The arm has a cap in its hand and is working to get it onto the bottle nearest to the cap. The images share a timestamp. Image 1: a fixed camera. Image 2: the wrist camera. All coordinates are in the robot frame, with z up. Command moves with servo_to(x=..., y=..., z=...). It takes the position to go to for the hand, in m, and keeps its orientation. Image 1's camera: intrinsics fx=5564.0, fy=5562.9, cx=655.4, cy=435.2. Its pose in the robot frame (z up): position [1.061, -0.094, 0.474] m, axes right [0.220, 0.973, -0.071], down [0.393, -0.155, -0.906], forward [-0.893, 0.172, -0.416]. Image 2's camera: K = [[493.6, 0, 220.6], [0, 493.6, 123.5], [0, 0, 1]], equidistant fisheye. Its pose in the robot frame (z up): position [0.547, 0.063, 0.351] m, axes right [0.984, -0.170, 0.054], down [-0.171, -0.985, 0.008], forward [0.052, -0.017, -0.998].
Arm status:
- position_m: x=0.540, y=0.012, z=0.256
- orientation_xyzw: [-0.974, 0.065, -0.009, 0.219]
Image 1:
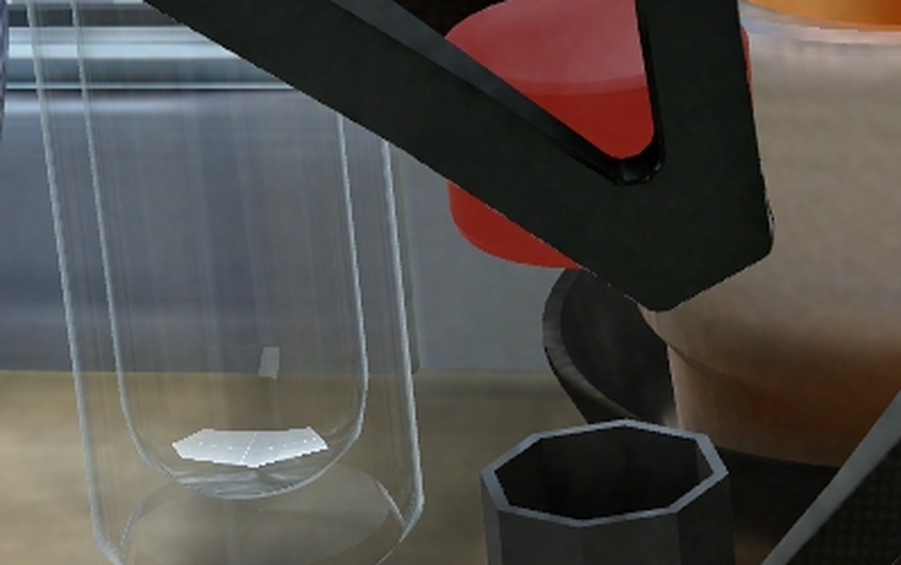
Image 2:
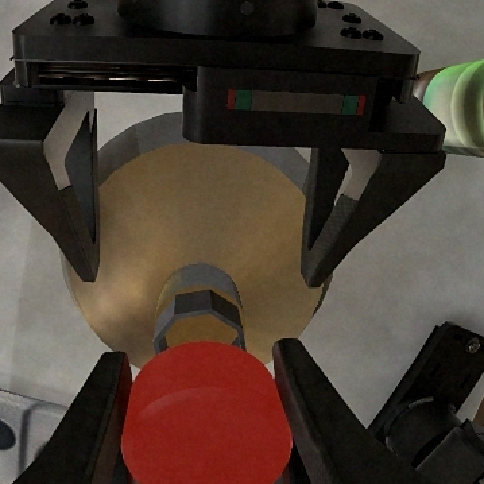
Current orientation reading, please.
[-0.974, 0.065, -0.009, 0.219]
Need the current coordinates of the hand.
x=0.540, y=0.012, z=0.256
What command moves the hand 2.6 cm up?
servo_to(x=0.540, y=0.012, z=0.282)
